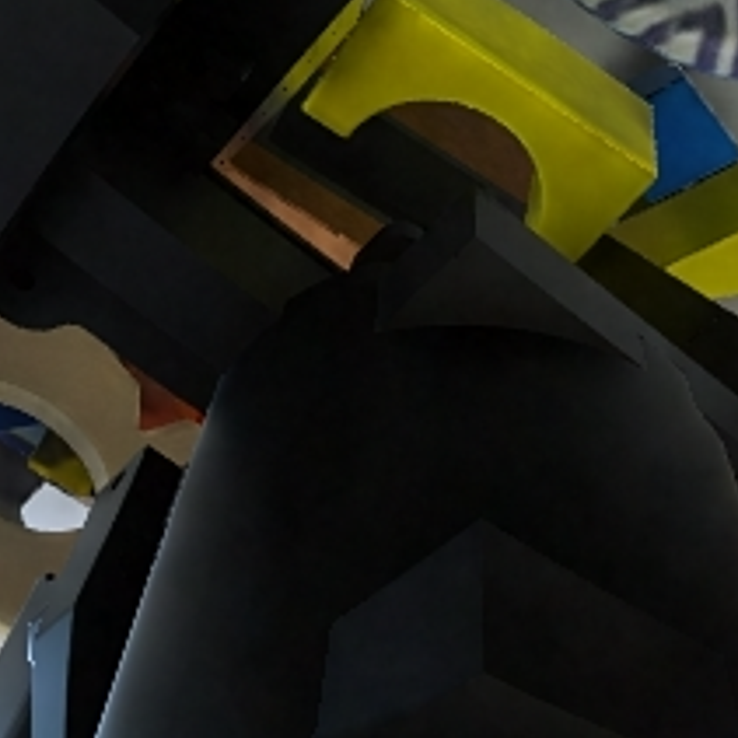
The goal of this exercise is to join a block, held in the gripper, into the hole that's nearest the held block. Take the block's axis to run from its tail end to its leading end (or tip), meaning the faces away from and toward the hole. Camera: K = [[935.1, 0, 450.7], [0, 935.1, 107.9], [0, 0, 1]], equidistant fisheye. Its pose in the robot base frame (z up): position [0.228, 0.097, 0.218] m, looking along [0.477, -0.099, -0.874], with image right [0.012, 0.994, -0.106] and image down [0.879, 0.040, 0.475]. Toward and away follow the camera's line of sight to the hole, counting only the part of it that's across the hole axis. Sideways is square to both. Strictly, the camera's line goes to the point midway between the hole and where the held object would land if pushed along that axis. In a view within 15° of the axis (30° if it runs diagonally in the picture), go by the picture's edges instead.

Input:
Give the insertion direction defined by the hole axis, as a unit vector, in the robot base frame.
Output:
[0.81, -0.59, 0.00]
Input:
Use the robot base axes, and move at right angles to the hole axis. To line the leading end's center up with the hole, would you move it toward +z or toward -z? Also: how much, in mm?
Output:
-z, 2 mm
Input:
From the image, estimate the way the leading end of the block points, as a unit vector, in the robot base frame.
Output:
[0.82, -0.57, -0.01]
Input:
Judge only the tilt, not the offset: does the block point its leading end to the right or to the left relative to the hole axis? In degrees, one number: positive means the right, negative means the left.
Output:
+1
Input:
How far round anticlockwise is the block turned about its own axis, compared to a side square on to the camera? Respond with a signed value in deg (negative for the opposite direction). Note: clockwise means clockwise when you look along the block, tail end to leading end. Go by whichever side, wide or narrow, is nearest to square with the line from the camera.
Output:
+12
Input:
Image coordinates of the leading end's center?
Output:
[445, 160]
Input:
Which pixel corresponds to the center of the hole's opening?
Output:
[413, 182]
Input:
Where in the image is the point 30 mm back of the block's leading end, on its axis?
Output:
[533, 52]
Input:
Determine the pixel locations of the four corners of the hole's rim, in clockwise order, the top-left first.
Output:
[305, 67], [533, 216], [528, 303], [267, 139]
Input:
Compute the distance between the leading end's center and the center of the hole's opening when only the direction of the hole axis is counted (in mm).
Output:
10 mm
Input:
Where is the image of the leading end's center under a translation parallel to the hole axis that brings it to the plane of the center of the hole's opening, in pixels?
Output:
[417, 192]
